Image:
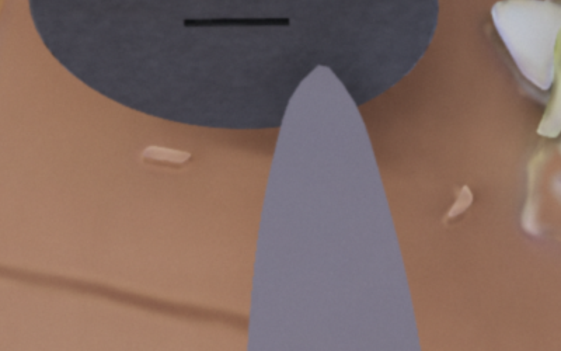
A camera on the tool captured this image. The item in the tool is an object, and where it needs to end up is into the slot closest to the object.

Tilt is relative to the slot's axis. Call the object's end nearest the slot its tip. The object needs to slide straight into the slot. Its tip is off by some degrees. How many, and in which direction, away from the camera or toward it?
21 degrees, away from the camera.
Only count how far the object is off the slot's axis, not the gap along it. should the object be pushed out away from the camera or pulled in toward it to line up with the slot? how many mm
pulled in toward the camera, 3 mm
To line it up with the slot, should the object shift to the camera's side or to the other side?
the camera's side
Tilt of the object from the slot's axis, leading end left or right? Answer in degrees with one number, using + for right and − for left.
1
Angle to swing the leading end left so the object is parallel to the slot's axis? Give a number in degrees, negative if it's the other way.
1
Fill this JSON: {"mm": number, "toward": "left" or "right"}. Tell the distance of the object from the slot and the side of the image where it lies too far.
{"mm": 13, "toward": "right"}
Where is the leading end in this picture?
(322,67)
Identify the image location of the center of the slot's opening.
(236,22)
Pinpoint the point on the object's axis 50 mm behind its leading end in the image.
(328,287)
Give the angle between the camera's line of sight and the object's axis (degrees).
34°
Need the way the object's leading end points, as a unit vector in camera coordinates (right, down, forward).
[-0.04, -0.67, 0.74]
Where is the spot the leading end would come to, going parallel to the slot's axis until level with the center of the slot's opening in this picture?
(321,35)
